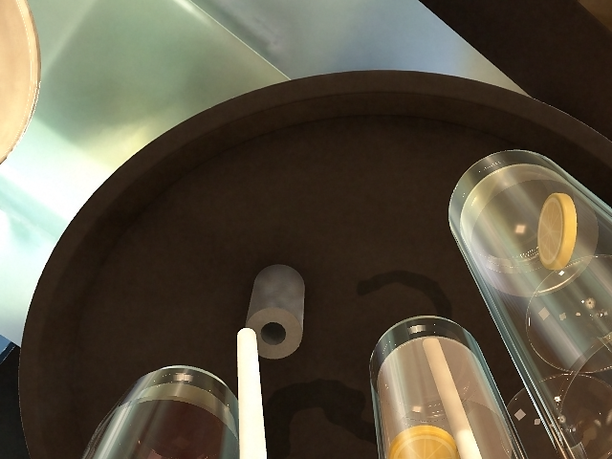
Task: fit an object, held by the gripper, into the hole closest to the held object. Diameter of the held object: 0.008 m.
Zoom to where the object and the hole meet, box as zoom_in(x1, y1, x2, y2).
zoom_in(170, 270, 300, 400)
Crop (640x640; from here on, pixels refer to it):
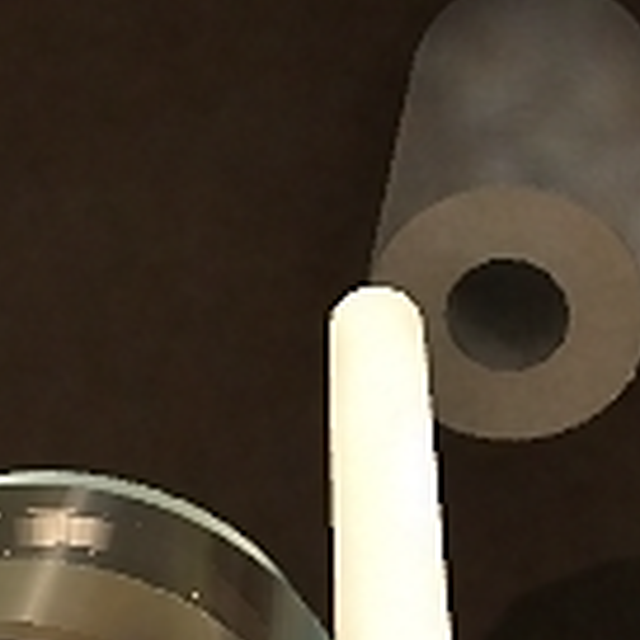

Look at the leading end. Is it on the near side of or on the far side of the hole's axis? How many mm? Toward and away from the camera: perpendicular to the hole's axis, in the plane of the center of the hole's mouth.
1.1 mm to the near side

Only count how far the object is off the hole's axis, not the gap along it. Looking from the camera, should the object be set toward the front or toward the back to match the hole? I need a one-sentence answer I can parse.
It should be set toward the back.

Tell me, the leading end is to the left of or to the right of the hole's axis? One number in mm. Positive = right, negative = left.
-11.0

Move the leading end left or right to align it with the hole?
right

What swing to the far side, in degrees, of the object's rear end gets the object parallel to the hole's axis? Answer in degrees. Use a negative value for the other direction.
6

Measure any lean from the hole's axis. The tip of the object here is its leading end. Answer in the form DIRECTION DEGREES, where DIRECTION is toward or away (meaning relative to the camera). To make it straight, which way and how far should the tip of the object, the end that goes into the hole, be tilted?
toward 6

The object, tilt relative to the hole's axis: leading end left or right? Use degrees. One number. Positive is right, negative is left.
-6

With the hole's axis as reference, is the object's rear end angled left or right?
right
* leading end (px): (375, 329)
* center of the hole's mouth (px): (507, 315)
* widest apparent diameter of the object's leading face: 92 px
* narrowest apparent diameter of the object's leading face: 84 px
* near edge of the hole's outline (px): (517, 259)
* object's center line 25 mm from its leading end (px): (383, 457)
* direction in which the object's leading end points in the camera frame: [-0.10, -0.26, 0.96]
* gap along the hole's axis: 8.2 mm
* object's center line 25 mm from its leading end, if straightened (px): (345, 481)
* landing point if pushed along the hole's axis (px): (384, 284)
